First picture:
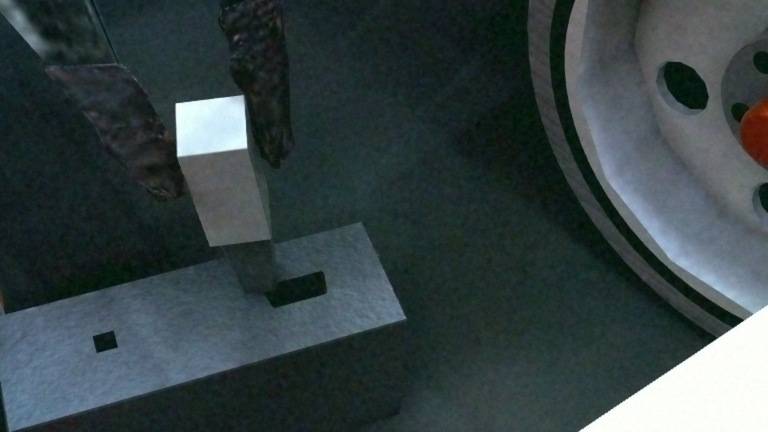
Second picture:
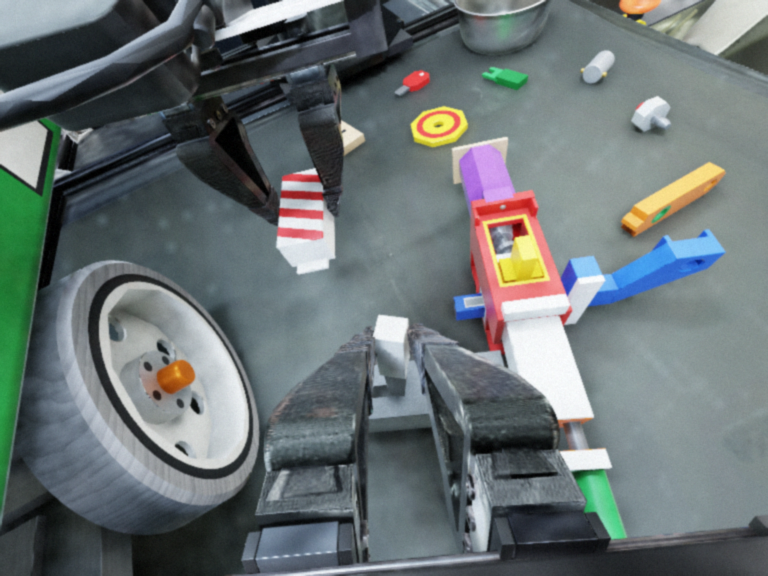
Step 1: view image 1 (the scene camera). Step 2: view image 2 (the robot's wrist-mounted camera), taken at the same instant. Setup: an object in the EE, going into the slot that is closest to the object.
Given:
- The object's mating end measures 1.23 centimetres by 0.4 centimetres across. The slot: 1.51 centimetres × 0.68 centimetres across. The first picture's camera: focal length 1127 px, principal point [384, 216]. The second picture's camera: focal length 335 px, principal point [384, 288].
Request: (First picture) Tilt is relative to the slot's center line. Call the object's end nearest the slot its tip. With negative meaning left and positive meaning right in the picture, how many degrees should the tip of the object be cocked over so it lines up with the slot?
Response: -5°

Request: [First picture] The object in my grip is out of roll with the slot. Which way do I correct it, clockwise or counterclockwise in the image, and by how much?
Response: Counterclockwise, by 13°.

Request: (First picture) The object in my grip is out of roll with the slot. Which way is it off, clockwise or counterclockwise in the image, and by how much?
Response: Clockwise, by 13°.

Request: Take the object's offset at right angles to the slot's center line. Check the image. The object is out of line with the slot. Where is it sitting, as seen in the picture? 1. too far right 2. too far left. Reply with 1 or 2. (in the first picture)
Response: 2

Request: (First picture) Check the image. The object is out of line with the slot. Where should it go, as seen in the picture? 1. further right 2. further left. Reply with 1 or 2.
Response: 1

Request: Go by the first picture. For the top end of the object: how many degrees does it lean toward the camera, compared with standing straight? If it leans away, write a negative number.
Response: +10°

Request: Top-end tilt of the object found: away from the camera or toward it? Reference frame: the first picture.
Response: The top end is tilted 10° toward the camera.

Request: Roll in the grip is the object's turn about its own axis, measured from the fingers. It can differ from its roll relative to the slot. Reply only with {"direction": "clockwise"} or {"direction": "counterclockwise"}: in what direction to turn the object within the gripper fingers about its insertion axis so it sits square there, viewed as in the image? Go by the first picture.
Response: {"direction": "counterclockwise"}

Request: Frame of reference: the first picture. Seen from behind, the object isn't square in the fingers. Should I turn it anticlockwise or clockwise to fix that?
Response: anticlockwise

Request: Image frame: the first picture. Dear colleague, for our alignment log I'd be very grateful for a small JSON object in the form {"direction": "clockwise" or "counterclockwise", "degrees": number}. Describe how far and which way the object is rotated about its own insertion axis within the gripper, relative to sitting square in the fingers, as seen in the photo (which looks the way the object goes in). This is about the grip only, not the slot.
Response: {"direction": "clockwise", "degrees": 15}
